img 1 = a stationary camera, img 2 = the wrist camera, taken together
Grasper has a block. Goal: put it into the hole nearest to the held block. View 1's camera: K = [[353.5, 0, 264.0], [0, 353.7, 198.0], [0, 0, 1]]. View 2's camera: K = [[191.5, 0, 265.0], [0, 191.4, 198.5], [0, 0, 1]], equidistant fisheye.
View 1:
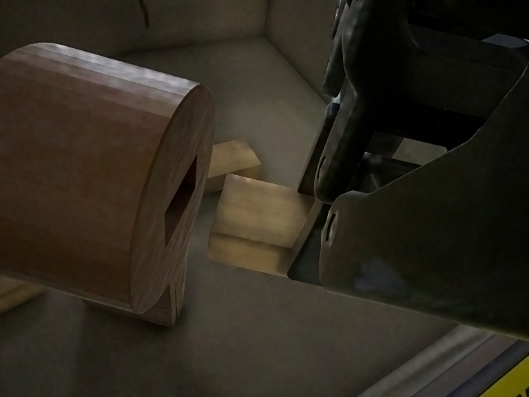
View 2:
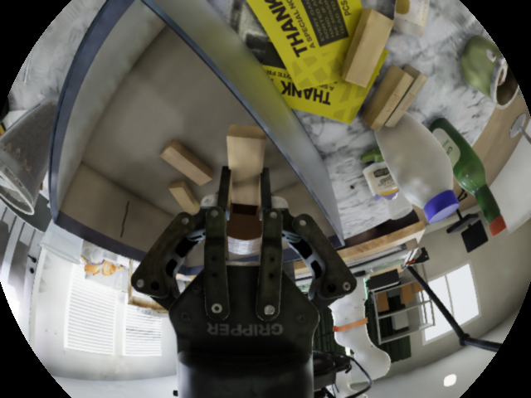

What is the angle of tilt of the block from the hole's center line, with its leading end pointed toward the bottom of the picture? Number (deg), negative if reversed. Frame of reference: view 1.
3
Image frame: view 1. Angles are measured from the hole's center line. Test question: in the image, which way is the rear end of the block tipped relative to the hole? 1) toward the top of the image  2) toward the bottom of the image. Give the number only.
1
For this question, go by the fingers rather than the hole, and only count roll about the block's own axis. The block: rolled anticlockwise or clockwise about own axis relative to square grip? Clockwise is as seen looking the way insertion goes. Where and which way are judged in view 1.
clockwise
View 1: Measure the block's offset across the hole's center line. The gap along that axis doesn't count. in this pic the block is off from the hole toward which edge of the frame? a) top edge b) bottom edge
b
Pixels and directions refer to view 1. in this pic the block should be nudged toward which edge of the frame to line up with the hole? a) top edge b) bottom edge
a
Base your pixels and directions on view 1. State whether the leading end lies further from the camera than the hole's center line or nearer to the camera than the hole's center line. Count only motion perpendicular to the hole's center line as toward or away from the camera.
further
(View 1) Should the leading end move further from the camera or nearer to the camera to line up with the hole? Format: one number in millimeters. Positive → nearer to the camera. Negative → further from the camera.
2.7
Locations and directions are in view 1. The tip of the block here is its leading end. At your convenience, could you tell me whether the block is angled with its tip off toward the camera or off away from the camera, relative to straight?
Toward
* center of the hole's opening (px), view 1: (181, 199)
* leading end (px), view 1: (216, 214)
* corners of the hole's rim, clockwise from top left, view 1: (197, 153), (195, 188), (165, 248), (164, 214)
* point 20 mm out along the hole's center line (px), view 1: (244, 216)
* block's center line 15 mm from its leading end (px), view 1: (262, 225)
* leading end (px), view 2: (245, 198)
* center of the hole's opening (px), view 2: (245, 207)
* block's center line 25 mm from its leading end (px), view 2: (246, 181)
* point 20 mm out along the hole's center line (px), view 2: (246, 195)
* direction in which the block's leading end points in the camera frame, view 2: [-0.09, 0.58, 0.81]
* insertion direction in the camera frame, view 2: [-0.16, 0.56, 0.81]
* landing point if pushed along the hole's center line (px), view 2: (244, 204)
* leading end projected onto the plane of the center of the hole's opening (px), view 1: (182, 205)
